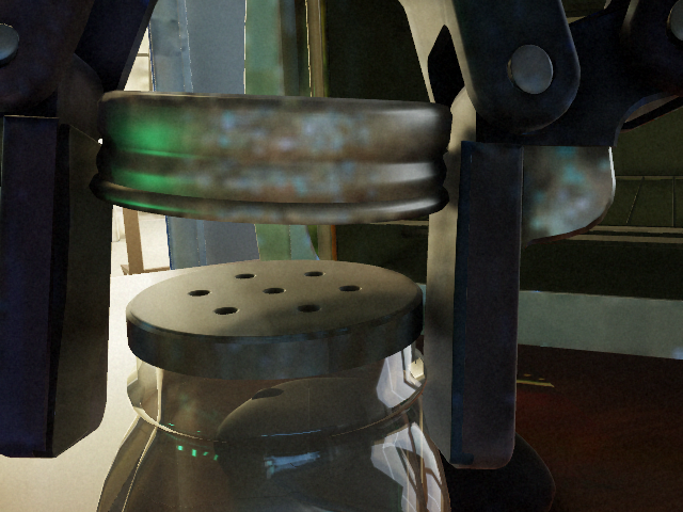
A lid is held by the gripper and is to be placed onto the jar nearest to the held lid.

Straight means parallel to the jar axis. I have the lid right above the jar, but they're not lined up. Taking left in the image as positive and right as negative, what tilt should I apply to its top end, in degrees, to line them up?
5°
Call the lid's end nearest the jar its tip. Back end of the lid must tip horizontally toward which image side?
Left
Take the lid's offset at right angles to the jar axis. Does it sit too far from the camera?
No.
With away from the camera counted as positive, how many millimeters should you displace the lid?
4.7 mm
